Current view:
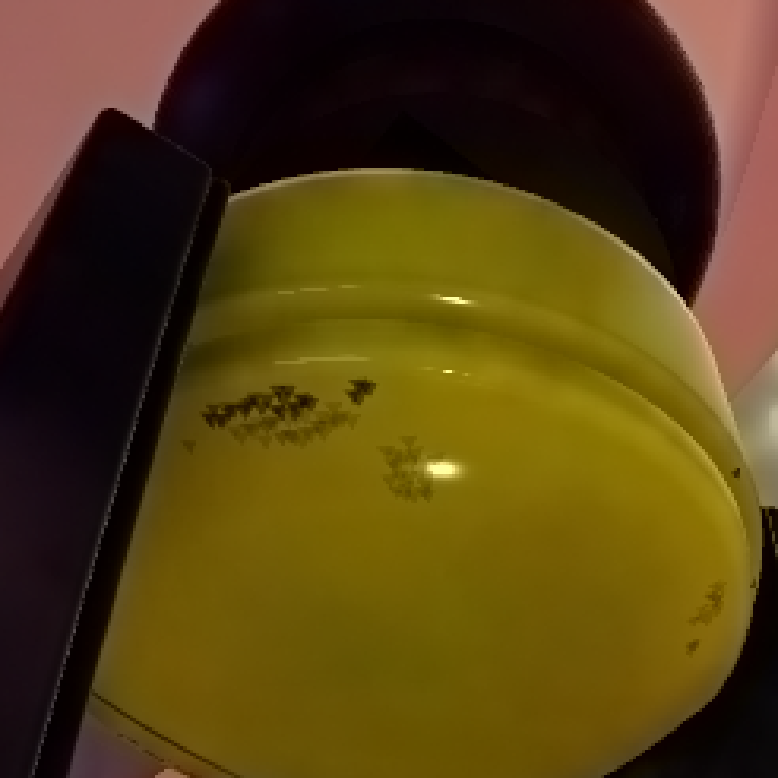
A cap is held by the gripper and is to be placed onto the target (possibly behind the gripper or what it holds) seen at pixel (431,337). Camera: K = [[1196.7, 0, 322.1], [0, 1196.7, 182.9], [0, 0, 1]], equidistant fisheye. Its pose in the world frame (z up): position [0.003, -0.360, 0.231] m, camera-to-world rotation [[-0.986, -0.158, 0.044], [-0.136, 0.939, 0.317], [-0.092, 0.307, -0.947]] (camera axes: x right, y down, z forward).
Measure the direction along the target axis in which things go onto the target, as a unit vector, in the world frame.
[0.00, 0.00, -1.00]

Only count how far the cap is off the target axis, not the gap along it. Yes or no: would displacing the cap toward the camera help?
Yes

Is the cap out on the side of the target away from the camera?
Yes

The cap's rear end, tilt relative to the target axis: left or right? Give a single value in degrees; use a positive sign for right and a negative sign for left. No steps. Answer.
-0.4

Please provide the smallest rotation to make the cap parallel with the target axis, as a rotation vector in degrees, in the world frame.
[13, 1, 0]

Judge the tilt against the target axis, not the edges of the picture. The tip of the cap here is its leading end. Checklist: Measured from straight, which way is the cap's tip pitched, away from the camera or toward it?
The tip is pitched 12.6° toward the camera.

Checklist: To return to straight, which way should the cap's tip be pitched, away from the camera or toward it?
The tip should be pitched 12.6° away from the camera.

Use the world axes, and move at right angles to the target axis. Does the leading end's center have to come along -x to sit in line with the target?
Yes
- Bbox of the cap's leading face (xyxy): [68, 167, 723, 656]
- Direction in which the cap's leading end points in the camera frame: [0.10, -0.51, 0.86]
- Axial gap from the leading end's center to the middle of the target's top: 6.2 mm
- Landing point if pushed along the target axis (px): [395, 408]
